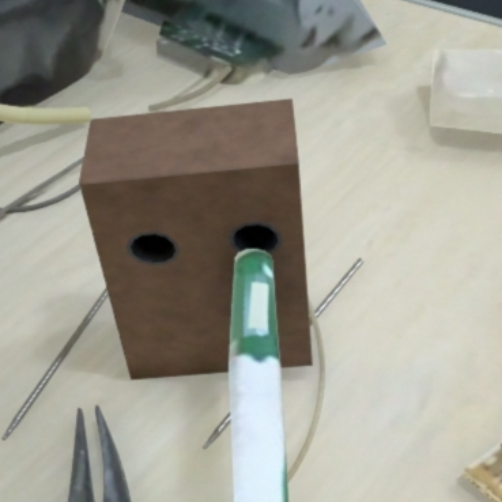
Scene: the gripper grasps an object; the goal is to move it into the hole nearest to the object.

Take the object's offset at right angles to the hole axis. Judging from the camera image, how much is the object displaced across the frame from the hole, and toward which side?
1 mm toward the left
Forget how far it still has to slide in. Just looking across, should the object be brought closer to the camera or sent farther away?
closer
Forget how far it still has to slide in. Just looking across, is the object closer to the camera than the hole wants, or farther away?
farther away
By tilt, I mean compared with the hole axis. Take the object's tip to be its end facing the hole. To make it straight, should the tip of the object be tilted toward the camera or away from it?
The tip should be tilted 7° away from the camera.
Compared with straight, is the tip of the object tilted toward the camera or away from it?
The tip is tilted 7° toward the camera.
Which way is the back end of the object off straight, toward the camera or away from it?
Away from the camera, by 7°.
